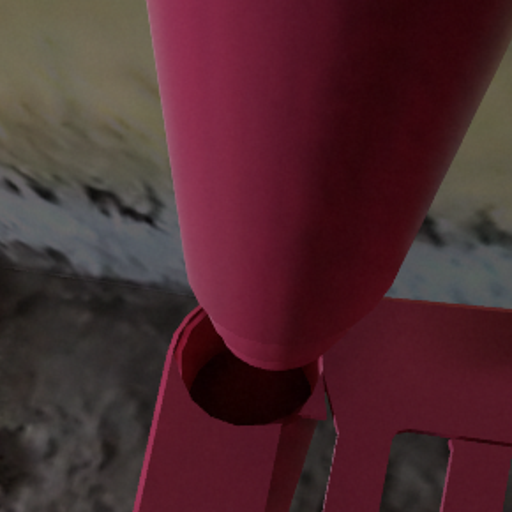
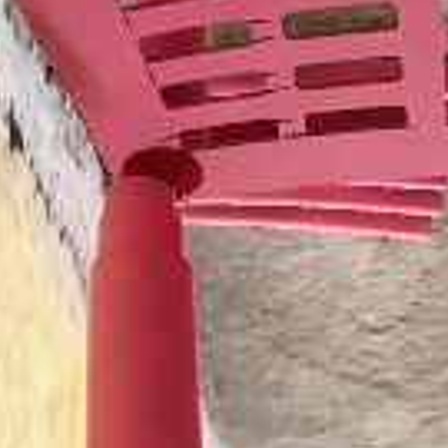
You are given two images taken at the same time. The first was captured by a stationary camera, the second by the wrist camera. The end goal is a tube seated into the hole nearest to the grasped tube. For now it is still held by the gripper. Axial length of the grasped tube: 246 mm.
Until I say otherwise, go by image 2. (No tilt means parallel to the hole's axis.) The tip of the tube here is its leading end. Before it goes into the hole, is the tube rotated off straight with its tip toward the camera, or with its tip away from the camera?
It's rotated with its tip away from the camera.
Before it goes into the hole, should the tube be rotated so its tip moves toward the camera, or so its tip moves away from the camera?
It should be rotated so its tip moves toward the camera.
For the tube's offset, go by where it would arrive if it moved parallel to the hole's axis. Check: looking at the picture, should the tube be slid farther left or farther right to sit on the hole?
Farther right
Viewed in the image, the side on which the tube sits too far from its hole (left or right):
Left
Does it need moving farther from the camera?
Yes.
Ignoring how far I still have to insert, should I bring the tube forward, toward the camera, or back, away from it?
I should bring it back.
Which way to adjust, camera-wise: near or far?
Far.
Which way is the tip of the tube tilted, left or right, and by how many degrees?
Left, 3 degrees
